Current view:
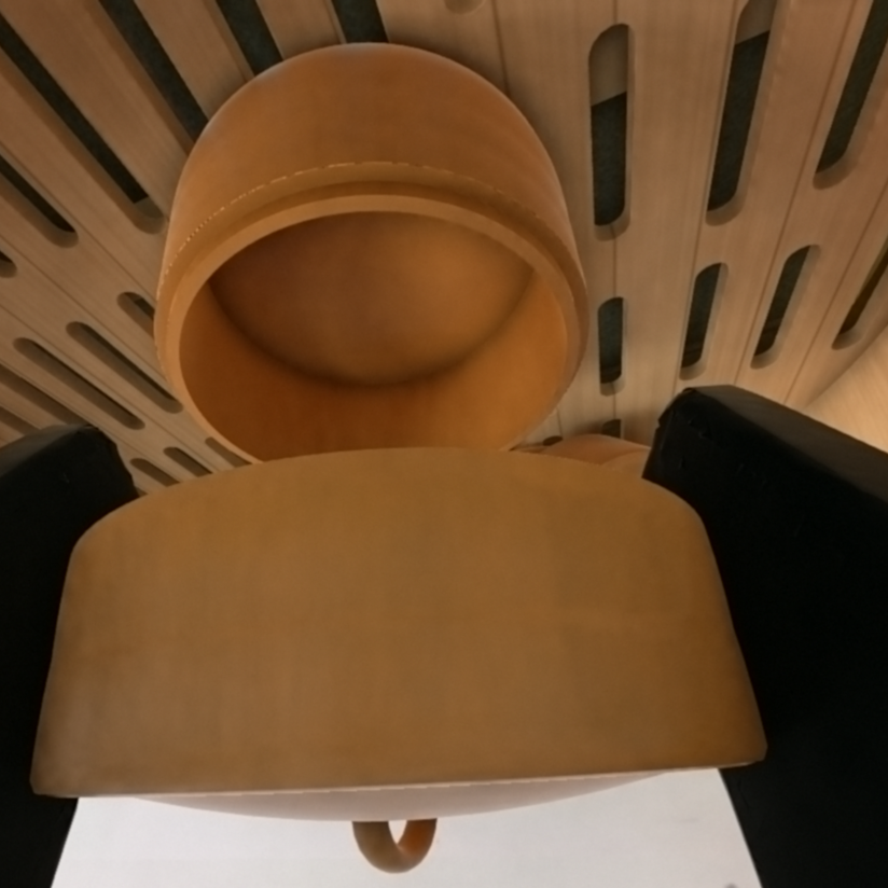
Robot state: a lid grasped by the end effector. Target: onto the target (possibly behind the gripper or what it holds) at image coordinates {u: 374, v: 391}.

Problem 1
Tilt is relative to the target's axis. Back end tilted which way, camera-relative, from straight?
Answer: Away from the camera.
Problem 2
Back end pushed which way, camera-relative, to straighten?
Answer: Toward the camera.
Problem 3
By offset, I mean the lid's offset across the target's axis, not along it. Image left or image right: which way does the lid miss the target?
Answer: Image right
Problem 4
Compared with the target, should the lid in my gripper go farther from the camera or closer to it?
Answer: It should go farther from the camera.
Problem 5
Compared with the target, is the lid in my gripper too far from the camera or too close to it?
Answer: It's too close to the camera.
